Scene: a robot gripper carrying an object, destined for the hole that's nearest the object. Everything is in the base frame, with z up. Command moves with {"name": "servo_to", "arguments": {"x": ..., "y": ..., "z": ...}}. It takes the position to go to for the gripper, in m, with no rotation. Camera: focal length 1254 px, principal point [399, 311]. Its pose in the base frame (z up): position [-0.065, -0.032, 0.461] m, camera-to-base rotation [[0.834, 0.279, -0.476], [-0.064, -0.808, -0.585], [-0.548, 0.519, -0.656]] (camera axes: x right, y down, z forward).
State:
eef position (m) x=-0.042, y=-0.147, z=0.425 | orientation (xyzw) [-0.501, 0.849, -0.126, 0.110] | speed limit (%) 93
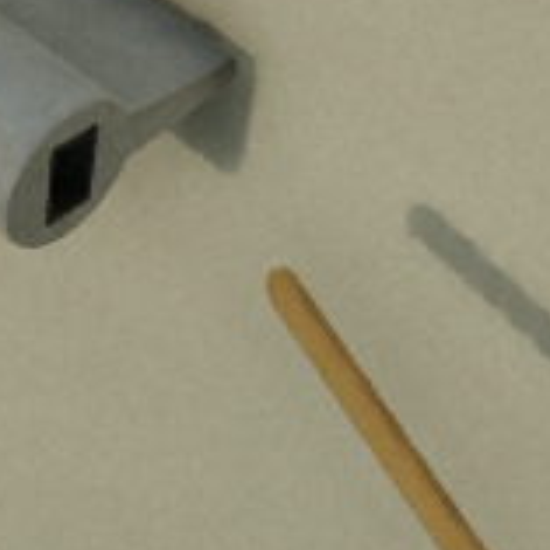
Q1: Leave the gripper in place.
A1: {"name": "servo_to", "arguments": {"x": -0.042, "y": -0.147, "z": 0.425}}

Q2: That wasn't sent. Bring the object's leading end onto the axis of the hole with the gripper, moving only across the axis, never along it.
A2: {"name": "servo_to", "arguments": {"x": -0.043, "y": -0.149, "z": 0.428}}
